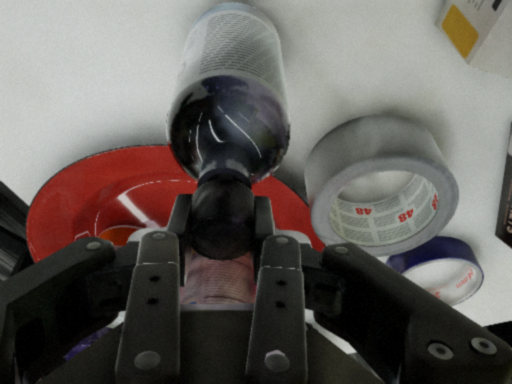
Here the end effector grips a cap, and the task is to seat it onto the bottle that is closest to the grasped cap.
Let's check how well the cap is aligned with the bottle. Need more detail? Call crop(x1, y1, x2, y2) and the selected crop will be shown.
crop(160, 140, 290, 270)
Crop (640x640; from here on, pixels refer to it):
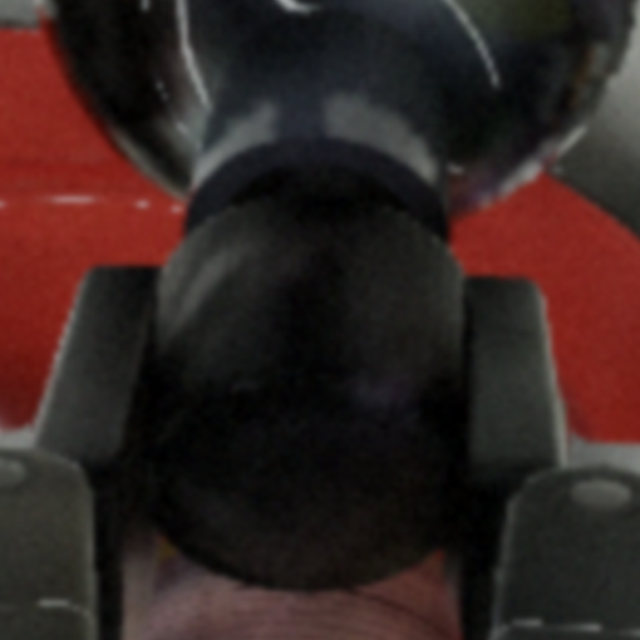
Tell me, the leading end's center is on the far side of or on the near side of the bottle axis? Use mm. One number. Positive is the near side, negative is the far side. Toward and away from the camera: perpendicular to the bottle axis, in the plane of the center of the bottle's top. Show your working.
Leading end at [314, 310], bottle at [317, 239]
Gap along the axis ≈ 2.1 mm
Pushed straight on, it lands at [315, 293]
Its miss has a component of 54.2 px to the far side
Scale that way ≈ 8.69 px/mm
Offset = 54.2 / 8.69 = 6.2 mm
Answer: -6.2
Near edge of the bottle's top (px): [325, 135]
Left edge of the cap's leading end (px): [153, 301]
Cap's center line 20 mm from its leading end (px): [307, 486]
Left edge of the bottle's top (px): [183, 229]
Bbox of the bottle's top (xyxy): [183, 137, 450, 333]
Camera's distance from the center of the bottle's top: 17.6 cm
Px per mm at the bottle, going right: 12.0
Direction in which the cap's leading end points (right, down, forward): [-0.03, -0.66, 0.75]
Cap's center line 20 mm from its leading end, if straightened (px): [302, 489]
